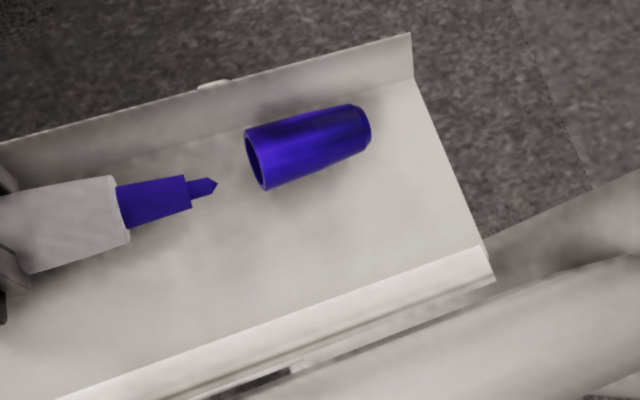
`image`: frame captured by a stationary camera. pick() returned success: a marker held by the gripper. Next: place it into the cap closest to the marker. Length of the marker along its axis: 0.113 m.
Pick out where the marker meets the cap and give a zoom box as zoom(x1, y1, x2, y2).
zoom(50, 60, 290, 300)
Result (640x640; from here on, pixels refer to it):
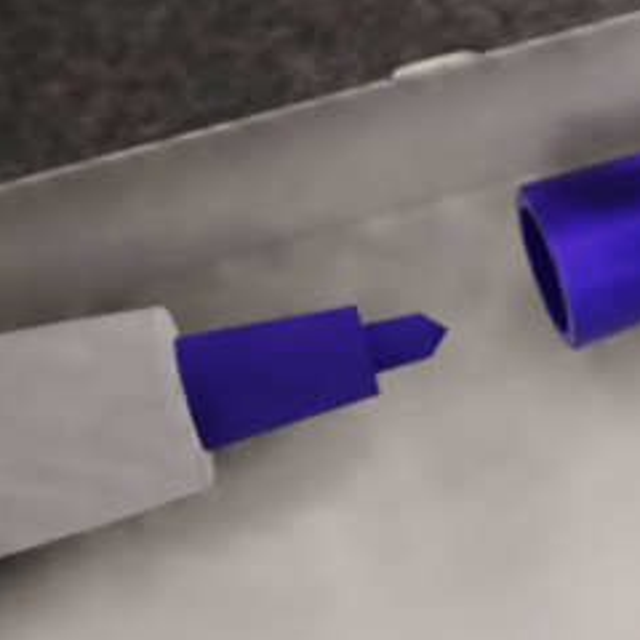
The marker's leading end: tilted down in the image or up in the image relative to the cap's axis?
down
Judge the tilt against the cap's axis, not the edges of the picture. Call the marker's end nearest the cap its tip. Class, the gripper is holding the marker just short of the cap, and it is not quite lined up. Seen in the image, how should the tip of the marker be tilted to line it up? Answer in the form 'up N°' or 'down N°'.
up 4.3°
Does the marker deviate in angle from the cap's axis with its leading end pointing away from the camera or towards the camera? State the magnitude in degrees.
towards, 2.2°
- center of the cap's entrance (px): (544, 269)
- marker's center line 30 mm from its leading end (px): (92, 420)
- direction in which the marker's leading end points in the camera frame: [0.95, -0.26, 0.20]
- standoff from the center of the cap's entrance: 10 mm
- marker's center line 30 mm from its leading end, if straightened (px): (99, 446)
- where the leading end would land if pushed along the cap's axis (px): (554, 293)
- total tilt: 4.8°
